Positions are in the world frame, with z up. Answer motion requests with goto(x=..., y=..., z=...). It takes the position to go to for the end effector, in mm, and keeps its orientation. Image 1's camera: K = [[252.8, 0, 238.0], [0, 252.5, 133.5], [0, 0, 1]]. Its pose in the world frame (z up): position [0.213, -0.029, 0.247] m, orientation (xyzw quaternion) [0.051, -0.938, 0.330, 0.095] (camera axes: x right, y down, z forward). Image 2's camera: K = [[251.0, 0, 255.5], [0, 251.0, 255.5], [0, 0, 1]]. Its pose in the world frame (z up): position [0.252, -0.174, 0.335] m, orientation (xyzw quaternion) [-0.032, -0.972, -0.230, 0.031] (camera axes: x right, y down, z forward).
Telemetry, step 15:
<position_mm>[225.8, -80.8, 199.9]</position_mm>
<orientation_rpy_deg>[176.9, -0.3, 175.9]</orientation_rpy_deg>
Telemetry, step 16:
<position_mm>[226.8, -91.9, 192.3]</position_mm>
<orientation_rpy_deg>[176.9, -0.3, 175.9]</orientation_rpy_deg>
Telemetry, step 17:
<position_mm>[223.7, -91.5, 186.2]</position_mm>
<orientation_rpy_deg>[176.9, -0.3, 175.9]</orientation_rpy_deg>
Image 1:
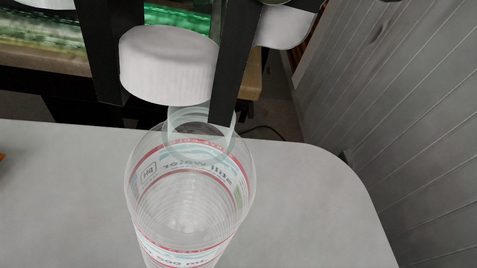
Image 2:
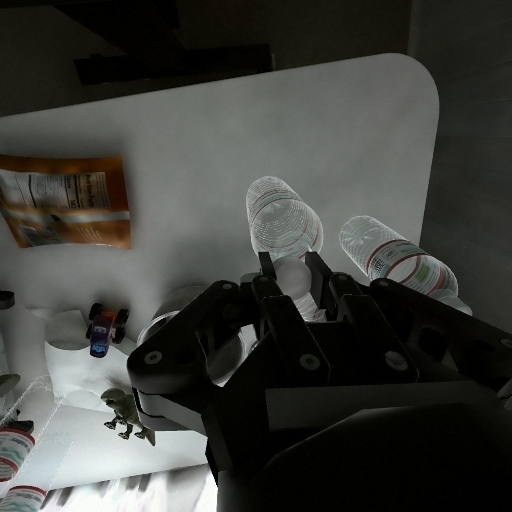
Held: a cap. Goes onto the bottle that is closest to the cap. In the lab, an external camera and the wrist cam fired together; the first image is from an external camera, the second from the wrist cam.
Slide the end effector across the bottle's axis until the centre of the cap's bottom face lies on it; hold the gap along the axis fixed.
goto(x=213.1, y=-93.6, z=186.2)
